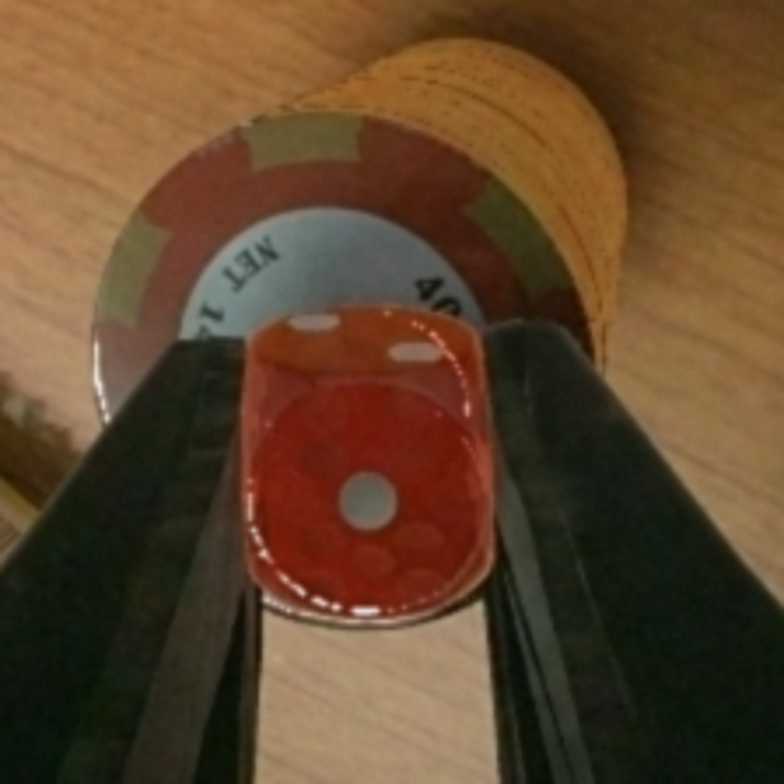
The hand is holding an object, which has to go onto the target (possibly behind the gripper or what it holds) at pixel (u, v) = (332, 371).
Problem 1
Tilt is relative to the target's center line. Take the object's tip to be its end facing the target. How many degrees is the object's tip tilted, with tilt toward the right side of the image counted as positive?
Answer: -13°
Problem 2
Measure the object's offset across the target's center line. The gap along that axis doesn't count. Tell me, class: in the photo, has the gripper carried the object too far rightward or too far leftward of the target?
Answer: It has carried it too far rightward.
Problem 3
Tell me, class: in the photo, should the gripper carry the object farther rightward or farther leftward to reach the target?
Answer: It should carry it farther leftward.
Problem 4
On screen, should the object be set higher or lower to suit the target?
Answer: higher
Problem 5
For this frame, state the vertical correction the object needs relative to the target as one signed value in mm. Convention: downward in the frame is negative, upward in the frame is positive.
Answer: +1.8 mm
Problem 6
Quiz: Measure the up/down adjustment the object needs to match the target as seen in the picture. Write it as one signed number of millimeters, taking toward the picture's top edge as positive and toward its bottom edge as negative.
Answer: +1.8 mm
